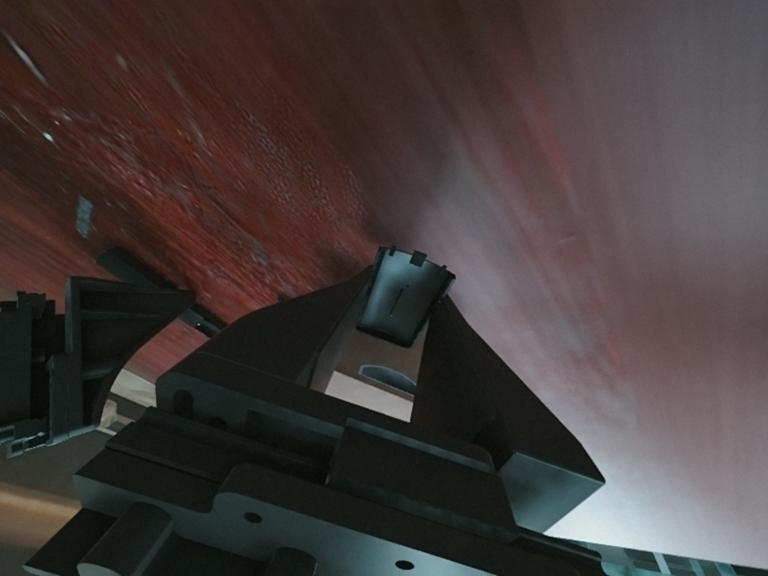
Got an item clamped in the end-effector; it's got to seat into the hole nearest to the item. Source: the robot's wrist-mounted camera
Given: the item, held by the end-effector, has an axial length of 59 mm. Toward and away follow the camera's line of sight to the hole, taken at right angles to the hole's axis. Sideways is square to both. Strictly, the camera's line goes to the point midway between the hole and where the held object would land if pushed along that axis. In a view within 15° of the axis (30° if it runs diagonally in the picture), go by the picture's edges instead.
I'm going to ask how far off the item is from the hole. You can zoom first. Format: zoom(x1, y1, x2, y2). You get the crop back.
zoom(270, 170, 490, 390)
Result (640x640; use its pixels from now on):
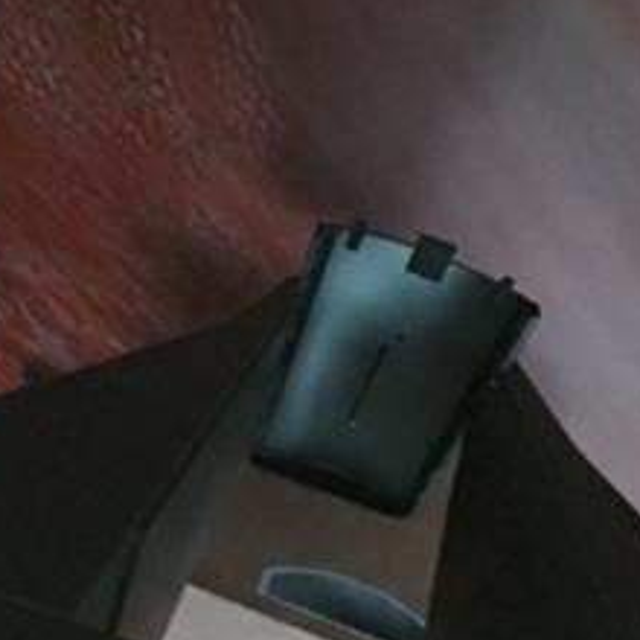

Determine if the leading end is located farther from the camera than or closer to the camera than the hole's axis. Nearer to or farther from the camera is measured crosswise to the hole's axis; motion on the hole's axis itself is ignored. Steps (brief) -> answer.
Leading end at (327, 483), hole at (354, 605)
Gap along the axis ≈ 25.1 mm
Pushed straight in, it lands at (292, 543)
Its miss has a component of 12.6 px farther from the camera
Scale that way ≈ 3.91 px/mm
Offset = 12.6 / 3.91 = 3.2 mm
=> farther

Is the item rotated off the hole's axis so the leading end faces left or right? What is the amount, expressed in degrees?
right, 4°

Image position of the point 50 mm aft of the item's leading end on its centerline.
(415, 294)

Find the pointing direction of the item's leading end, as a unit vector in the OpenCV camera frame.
[-0.28, 0.73, 0.63]
